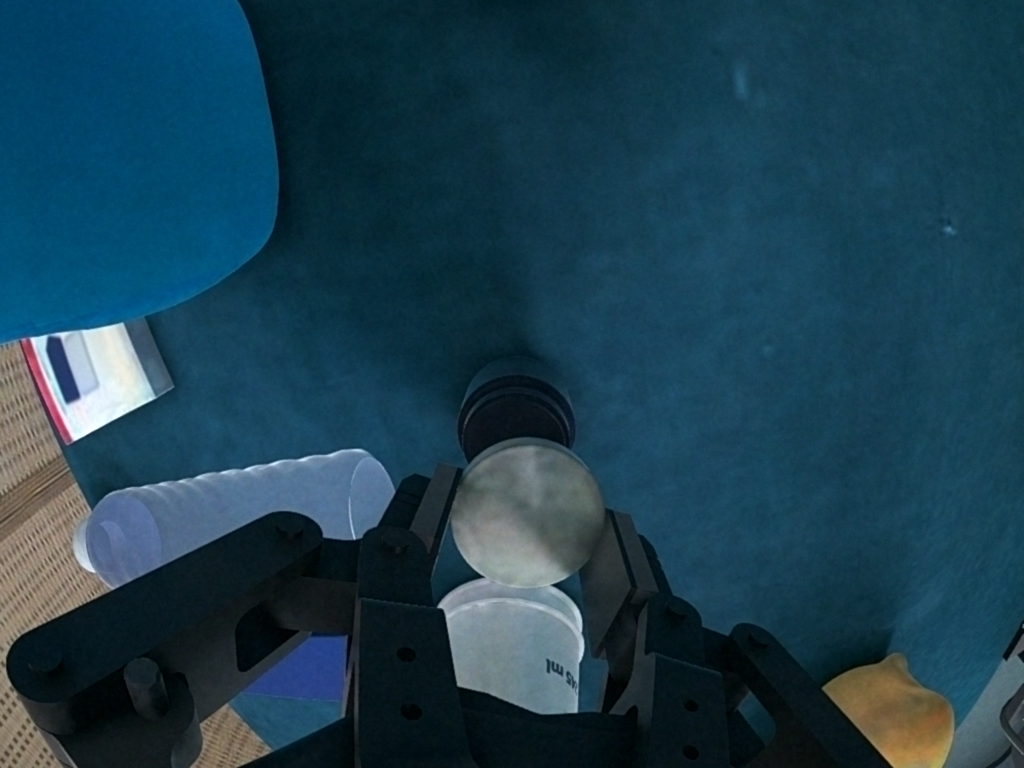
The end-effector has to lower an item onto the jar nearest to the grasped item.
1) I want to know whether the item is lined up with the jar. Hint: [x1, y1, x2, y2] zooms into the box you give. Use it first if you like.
[400, 350, 680, 630]
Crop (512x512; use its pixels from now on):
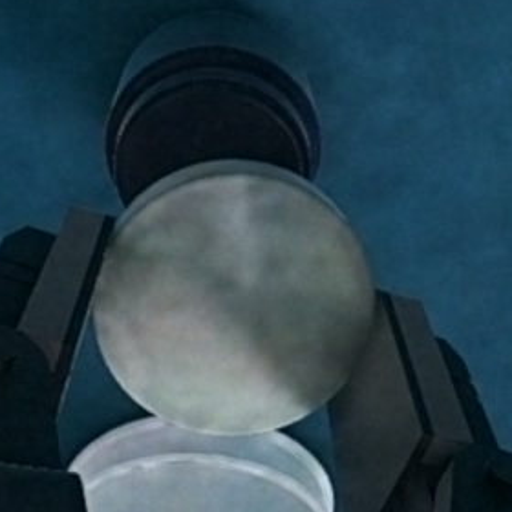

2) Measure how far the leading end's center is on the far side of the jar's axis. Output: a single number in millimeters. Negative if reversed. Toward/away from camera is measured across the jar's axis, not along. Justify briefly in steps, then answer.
Leading end at (231, 288), jar at (212, 176)
Gap along the axis ≈ 26.0 mm
Pushed straight on, it lands at (230, 206)
Its miss has a component of 29.1 px to the far side
Scale that way ≈ 5.07 px/mm
Offset = 29.1 / 5.07 = 5.7 mm
Answer: 5.7

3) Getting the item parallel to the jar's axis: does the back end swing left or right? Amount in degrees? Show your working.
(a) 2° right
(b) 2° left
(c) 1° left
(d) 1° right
Leading end at (231, 288)
10 mm back along its center line: (235, 312)
If it were straight, that would be at (232, 327)
The difference has a component of 2.7 px right
At about 7.15 px/mm, that's 2.7 / 7.15 = 0.4 mm
Its back end leans asin(0.4 / 10) = 2° that way, so its leading end points left
Answer: b

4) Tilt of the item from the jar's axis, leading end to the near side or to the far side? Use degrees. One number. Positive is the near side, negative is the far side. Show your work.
If it were straight, the item would be seen about 34° from end-on
It's seen about 19° from end-on
Its back end leans 34 - 19 = 15° to the near side, so its leading end points to the far side
Answer: -15

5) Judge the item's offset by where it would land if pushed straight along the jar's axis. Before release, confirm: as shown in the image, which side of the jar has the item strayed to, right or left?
Right

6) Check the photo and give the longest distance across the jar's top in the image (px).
198

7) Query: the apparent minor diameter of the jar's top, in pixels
175

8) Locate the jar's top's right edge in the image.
(311, 177)

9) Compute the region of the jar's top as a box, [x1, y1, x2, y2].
[113, 84, 311, 260]
